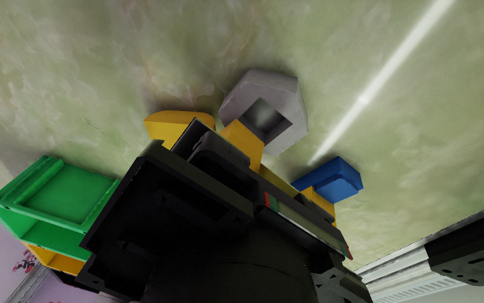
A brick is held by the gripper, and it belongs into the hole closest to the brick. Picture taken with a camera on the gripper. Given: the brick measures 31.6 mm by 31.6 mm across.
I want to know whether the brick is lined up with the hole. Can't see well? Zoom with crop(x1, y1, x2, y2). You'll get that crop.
crop(170, 50, 330, 210)
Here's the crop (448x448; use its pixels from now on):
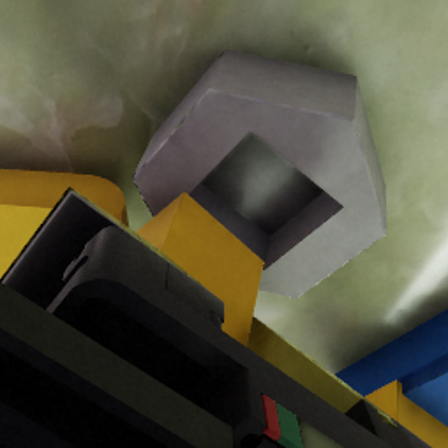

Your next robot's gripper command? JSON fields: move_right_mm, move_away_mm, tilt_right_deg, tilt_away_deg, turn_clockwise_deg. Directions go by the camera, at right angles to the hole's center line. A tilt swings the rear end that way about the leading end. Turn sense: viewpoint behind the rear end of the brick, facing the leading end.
{"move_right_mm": 15.1, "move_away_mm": -21.4, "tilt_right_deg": 0, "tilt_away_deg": 0, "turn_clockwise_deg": -5}

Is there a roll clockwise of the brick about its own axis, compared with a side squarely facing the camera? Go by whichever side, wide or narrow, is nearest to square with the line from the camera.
yes
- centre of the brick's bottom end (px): (189, 254)
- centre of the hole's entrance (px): (257, 206)
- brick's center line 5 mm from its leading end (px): (185, 265)
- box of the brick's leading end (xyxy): [116, 191, 264, 308]
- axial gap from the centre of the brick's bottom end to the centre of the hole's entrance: 2.6 mm
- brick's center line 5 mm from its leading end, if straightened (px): (185, 265)
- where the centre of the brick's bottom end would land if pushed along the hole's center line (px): (191, 249)
